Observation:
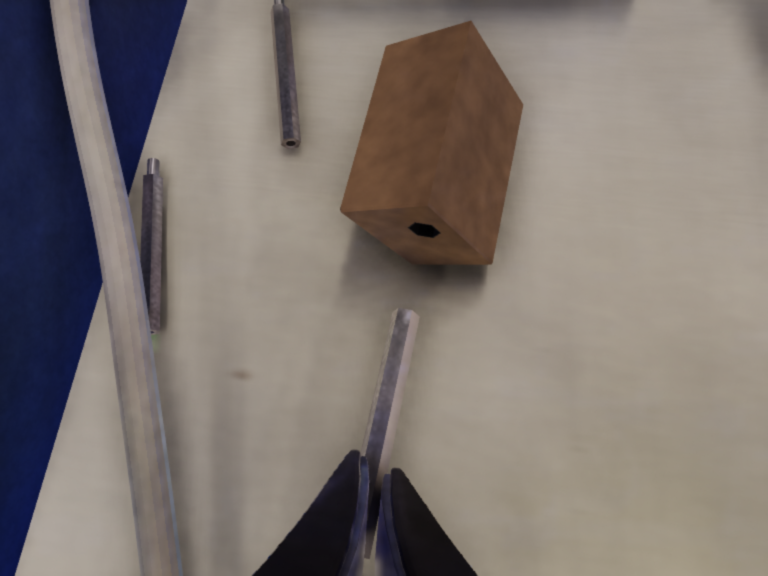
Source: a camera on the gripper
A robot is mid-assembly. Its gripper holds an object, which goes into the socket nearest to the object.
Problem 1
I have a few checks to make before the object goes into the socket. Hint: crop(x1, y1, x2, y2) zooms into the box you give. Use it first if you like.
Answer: crop(200, 140, 570, 510)
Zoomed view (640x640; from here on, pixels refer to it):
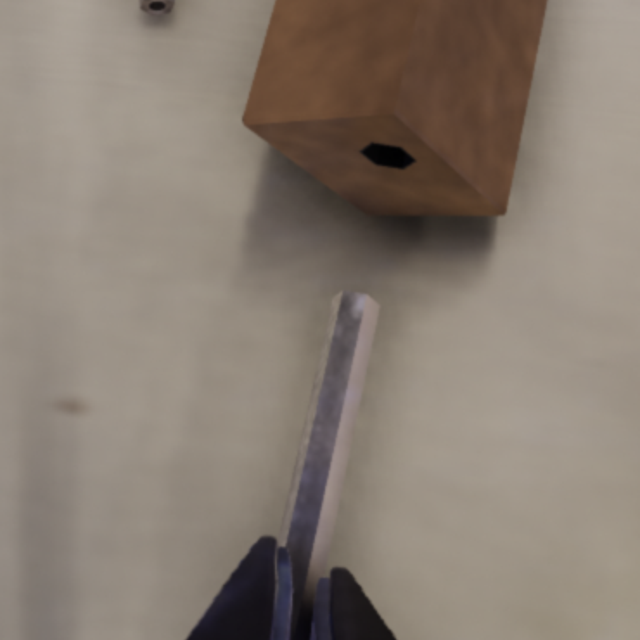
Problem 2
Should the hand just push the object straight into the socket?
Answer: No. Tilt the object's back end 8 degrees away from the camera, pivoting on its leading end. Shift the object 0.5 mm towards the camera. Then guide it straight in.
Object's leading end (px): (356, 301)
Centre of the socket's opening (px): (387, 156)
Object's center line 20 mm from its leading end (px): (319, 472)
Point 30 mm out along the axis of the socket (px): (330, 401)
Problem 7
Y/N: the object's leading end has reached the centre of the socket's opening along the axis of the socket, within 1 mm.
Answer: No
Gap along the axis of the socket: 18.1 mm
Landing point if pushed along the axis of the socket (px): (389, 158)
